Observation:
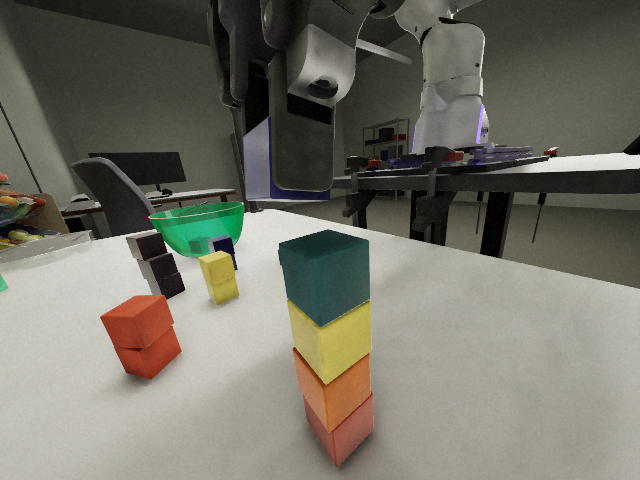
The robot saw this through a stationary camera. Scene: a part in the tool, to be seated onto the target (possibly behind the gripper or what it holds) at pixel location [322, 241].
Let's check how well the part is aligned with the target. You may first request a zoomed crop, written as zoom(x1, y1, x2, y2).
zoom(190, 110, 420, 340)
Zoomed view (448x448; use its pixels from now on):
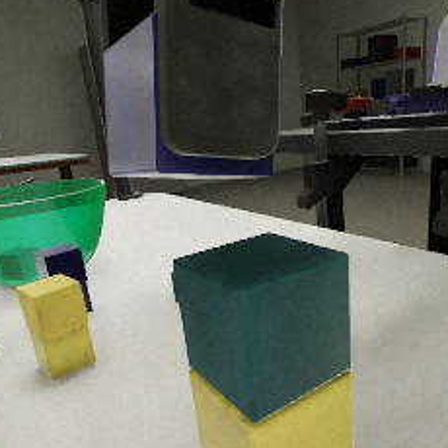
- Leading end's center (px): (189, 176)
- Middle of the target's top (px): (257, 255)
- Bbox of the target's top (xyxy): [169, 230, 352, 293]
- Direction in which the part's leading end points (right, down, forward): [-0.01, 0.99, 0.15]
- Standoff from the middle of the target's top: 15.1 mm
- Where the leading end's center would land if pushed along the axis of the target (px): (198, 245)

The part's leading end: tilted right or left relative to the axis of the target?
Left

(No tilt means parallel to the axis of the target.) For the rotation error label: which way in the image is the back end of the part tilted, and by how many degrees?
Right, 6°

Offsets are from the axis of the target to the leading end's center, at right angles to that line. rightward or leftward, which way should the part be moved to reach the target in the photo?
rightward

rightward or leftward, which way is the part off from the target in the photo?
leftward

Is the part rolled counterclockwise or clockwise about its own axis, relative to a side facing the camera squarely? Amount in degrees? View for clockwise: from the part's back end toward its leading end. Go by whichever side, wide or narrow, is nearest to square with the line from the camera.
Counterclockwise, 29°

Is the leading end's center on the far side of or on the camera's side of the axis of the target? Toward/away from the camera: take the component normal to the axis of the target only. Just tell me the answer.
Far side

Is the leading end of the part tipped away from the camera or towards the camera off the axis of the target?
Towards
